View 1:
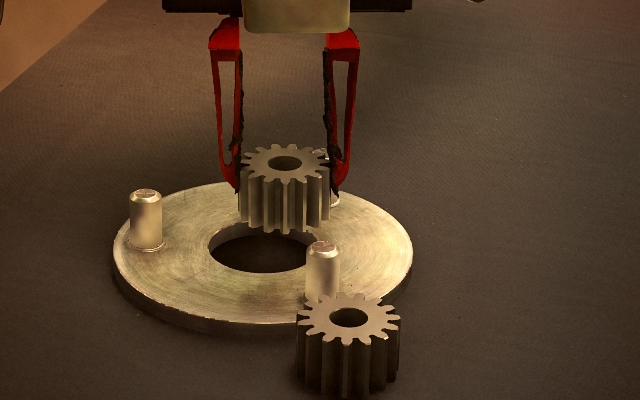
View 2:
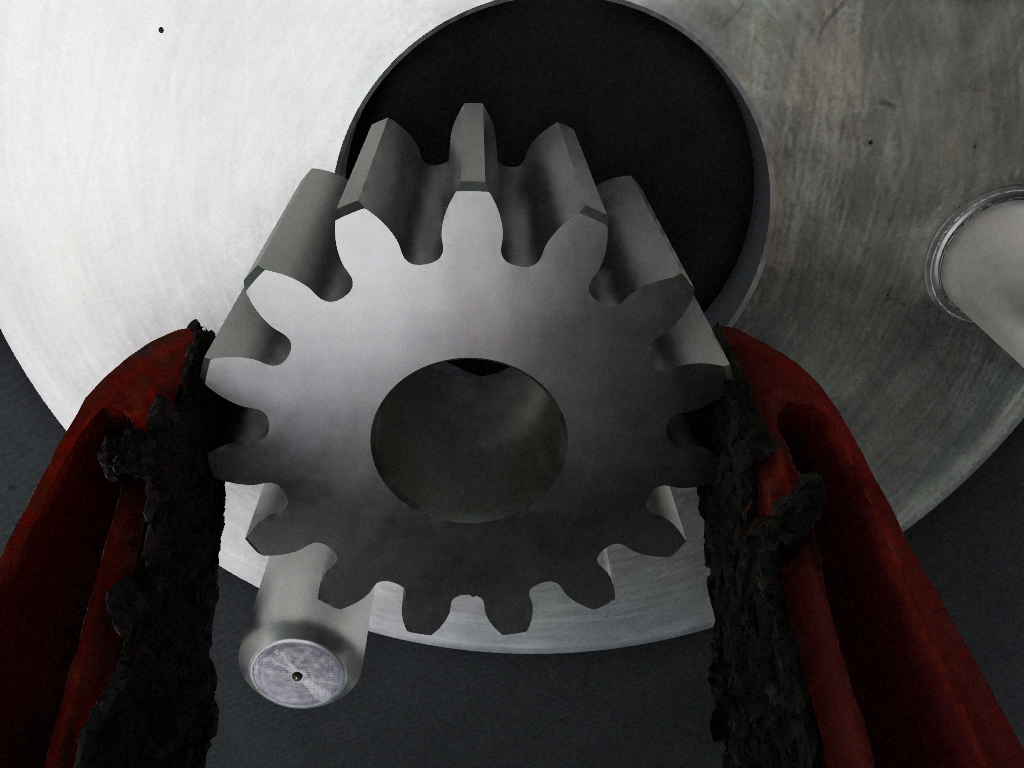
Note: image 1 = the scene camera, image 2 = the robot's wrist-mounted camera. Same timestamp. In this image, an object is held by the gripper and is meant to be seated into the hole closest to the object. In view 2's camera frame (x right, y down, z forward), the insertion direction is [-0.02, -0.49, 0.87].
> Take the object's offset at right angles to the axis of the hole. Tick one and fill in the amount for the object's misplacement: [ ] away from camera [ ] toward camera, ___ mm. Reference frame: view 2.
Away from camera, 2.7 mm

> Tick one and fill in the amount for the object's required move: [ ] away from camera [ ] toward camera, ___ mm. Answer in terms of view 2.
Toward camera, 2.7 mm

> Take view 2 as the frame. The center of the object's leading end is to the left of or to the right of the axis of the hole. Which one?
Left
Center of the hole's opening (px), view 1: (263, 245)
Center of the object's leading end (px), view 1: (284, 213)
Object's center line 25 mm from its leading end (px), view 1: (284, 163)
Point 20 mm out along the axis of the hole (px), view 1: (264, 206)
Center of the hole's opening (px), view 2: (554, 230)
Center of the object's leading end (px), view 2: (471, 311)
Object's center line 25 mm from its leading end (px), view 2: (469, 443)
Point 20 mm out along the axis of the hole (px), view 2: (566, 301)
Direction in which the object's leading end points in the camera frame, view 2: [-0.03, -0.49, 0.87]
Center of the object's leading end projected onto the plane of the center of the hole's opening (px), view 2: (473, 257)
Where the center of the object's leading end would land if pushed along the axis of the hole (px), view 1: (283, 242)

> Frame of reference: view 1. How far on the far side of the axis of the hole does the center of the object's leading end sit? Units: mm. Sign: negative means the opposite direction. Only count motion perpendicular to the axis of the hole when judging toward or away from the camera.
3.8

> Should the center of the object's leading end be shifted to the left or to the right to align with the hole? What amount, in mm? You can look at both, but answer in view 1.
Left, 9.3 mm

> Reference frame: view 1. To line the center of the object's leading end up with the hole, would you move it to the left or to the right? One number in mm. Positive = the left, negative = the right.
9.3
